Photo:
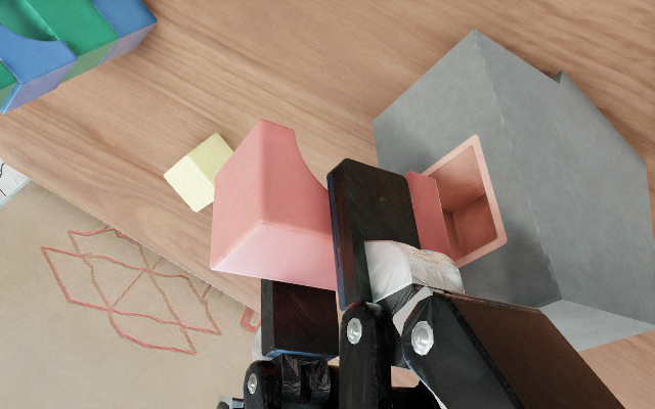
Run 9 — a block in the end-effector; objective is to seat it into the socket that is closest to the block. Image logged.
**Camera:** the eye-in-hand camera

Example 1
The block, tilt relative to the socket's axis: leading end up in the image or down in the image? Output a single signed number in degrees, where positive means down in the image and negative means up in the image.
-2
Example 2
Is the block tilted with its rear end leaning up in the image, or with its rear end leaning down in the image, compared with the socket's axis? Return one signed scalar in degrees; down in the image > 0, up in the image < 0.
2
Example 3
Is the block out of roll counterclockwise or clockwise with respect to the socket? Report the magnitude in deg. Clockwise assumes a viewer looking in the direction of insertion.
1° clockwise
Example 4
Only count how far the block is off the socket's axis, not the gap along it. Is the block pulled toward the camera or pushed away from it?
pushed
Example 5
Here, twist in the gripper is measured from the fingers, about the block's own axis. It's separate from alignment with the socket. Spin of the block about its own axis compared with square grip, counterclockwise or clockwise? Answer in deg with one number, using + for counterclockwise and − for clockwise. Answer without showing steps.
-1
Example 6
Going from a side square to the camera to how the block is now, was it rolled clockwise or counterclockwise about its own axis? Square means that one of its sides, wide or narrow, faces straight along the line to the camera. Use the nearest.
counterclockwise
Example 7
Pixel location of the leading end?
(411, 240)
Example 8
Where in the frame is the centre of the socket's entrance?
(443, 213)
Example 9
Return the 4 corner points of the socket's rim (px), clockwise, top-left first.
(401, 194), (472, 143), (498, 238), (415, 282)
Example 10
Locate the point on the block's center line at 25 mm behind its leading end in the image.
(346, 223)
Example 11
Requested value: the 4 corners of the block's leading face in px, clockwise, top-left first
(377, 219), (436, 178), (455, 267), (388, 300)
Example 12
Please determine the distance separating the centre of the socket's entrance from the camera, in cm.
15.3 cm
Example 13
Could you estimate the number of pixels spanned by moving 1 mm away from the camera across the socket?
2.4
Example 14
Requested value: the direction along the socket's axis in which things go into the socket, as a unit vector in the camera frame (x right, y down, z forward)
[0.82, 0.26, 0.51]
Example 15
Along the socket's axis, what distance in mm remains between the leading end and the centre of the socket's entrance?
1.4 mm
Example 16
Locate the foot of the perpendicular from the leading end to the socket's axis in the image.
(440, 212)
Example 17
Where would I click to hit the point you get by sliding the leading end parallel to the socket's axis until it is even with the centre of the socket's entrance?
(415, 241)
